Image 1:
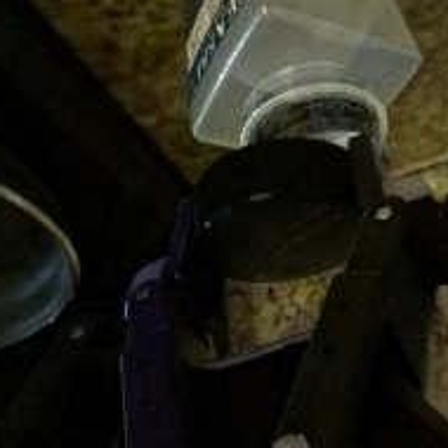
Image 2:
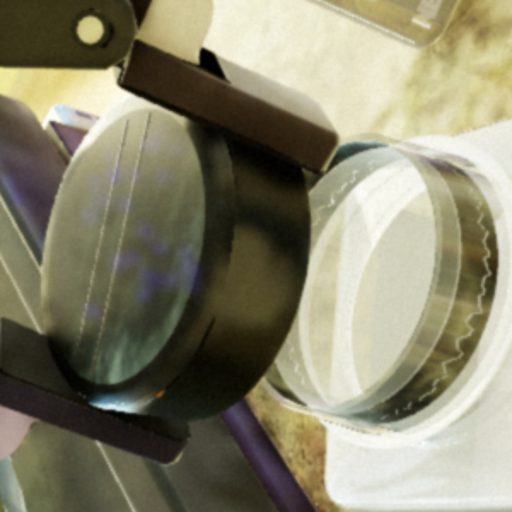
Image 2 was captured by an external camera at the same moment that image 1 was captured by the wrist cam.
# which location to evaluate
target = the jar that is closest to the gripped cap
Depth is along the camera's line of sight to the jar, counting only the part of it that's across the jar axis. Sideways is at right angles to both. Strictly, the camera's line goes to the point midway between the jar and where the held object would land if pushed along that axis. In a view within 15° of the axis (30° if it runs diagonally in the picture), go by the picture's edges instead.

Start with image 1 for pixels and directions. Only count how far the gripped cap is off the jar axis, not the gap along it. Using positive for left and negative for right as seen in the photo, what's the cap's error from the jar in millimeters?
+15.2 mm

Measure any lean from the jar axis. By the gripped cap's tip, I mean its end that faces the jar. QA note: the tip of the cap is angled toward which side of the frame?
Right

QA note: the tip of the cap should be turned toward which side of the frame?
Left

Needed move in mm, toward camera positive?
-13.1 mm
